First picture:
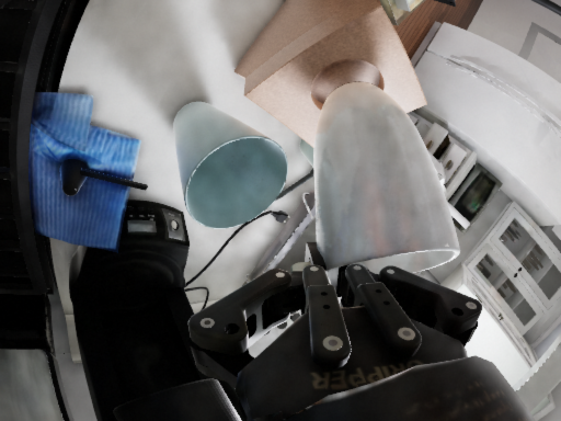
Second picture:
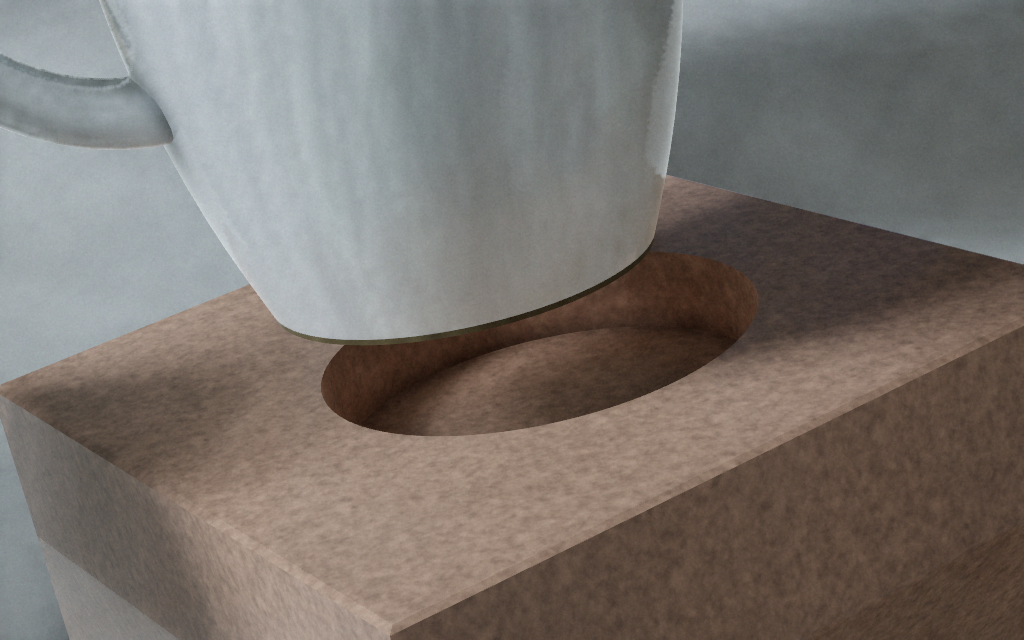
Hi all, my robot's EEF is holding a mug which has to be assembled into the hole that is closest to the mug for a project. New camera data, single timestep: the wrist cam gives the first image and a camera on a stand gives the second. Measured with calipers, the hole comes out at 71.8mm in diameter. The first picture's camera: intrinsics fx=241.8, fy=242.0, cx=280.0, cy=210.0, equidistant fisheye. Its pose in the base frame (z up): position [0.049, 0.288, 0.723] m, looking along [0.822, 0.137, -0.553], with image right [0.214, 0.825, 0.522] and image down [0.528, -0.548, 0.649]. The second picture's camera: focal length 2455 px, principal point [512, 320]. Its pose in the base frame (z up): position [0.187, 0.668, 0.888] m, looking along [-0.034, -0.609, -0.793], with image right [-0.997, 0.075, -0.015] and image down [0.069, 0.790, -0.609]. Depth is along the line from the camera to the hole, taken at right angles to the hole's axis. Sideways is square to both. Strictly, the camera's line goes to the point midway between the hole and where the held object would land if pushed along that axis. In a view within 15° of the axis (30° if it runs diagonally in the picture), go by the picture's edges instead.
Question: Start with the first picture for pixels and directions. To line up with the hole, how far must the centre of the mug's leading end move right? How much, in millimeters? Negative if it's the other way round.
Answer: -1.3
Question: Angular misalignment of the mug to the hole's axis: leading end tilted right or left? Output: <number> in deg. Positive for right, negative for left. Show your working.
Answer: Leading end at [355, 107]
50 mm back along its center line: [367, 148]
If it were straight, that would be at [368, 148]
The difference has a component of 1.2 px left
At about 1.2 px/mm, that's 1.2 / 1.2 = 1.0 mm
Its back end leans asin(1.0 / 50) = 1° that way, so its leading end points right
So: 1
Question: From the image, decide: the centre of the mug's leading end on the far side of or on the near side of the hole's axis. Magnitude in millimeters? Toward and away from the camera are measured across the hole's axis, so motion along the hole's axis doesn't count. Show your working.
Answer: The first picture: leading end at [355, 107], hole at [348, 90]
The second picture: leading end at [464, 271], hole at [538, 337]
Let g be the gap along the axis, d the offset away from the first picture's camera, and s the offset to the right in the first picture
s ≈ 1.3 mm
In the first picture it looks 17.0 mm out along the axis: 0.65 g + 0.76 d = 17.0
In the second picture it looks 12.7 mm out along the axis: 0.93 g - 0.09 d - 0.35 s = 12.7
Solving: g = 15.1 mm, d = 9.5 mm
So: 9.5 mm to the far side
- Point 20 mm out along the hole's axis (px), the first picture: [353, 104]
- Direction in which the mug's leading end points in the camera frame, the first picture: [-0.02, -0.92, 0.40]
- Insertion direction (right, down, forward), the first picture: [-0.04, -0.91, 0.40]
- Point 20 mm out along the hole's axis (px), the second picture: [512, 222]
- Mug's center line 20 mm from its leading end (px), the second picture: [437, 151]
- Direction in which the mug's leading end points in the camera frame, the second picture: [0.21, 0.92, 0.33]
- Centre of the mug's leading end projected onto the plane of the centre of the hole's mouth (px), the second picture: [485, 357]
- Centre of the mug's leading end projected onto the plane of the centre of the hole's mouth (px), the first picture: [352, 97]
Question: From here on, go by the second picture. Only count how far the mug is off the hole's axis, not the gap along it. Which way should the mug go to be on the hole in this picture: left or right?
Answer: right
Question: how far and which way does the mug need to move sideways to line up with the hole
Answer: 9.0 mm right
